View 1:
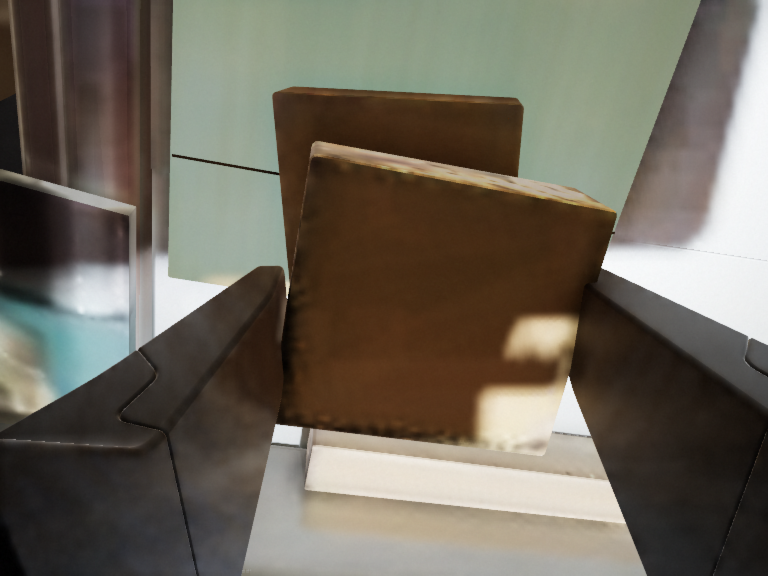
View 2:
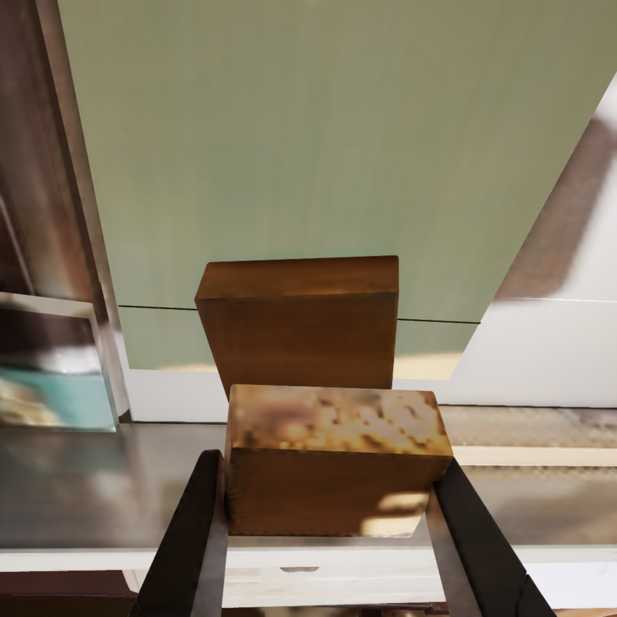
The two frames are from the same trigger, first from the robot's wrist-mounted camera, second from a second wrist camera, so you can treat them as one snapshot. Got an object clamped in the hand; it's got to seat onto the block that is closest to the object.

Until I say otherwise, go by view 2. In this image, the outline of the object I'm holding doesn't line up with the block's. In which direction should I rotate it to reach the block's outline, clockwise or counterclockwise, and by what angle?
Counterclockwise, 12°.

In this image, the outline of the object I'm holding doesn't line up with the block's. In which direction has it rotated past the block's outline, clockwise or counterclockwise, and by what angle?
Clockwise, 12°.
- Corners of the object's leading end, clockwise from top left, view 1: [310, 136], [597, 190], [516, 412], [276, 376]
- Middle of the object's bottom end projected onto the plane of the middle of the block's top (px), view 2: [316, 364]
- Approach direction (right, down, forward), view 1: [-0.03, -0.48, 0.88]
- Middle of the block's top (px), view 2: [304, 352]
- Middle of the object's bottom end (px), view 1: [422, 286]
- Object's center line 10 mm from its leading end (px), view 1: [425, 316]

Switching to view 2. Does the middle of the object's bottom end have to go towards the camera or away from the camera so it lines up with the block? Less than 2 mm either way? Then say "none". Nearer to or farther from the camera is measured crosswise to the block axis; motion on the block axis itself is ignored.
Towards

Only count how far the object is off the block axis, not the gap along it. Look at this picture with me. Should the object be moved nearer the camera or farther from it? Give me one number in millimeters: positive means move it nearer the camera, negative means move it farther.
+5.7 mm
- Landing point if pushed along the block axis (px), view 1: [413, 237]

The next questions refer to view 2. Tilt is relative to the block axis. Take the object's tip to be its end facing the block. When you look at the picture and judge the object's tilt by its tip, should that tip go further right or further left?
The tip should go further left.

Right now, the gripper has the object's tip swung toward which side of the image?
Right
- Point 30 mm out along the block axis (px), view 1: [410, 284]
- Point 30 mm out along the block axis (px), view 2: [311, 464]
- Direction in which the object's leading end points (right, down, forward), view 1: [-0.01, -0.48, 0.88]
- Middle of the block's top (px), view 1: [399, 211]
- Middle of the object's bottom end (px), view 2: [322, 435]
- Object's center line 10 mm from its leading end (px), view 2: [323, 475]
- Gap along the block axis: 2.04 cm

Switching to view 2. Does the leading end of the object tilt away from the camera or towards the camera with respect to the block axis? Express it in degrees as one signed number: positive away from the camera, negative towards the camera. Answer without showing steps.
0
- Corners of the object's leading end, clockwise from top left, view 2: [228, 377], [449, 389], [395, 481], [222, 475]

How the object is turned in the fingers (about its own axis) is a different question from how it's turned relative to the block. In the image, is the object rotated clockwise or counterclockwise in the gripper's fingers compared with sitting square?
clockwise

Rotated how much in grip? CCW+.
-11°

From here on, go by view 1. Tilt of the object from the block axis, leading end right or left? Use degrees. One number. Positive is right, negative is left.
1
